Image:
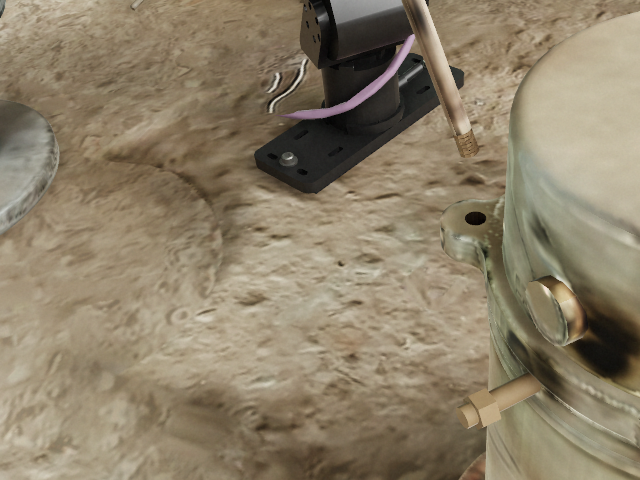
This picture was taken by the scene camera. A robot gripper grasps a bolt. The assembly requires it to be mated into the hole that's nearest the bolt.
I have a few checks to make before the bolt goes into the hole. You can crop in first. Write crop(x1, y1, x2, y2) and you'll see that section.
crop(380, 0, 640, 260)
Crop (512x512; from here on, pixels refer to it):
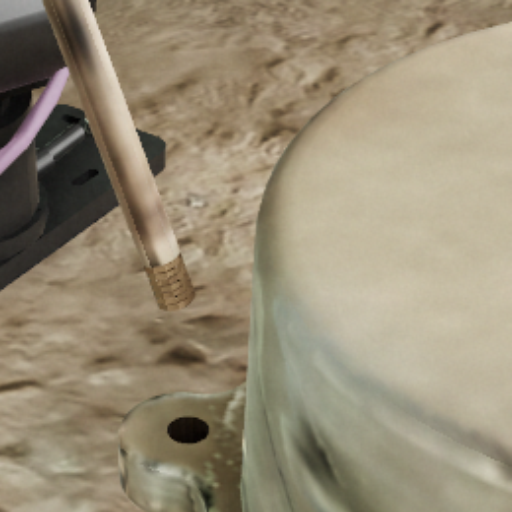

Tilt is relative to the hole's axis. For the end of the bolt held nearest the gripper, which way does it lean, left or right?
left

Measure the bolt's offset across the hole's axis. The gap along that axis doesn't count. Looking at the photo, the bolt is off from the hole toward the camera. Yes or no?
No

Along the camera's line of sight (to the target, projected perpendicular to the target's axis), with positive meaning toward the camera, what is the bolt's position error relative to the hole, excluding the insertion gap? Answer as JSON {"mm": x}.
{"mm": -0.8}

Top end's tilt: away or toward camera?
away

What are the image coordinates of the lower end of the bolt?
[177, 302]

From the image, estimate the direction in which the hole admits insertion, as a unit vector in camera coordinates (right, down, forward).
[0.12, 0.74, 0.66]

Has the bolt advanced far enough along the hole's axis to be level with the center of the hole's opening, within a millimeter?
No

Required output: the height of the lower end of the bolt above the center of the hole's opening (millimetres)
21.9 mm

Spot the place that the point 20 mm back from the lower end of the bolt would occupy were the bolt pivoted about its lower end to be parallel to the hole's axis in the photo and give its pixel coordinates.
[178, 173]

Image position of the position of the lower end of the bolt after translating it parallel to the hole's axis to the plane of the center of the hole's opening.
[177, 426]

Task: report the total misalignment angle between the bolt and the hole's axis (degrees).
18.8°
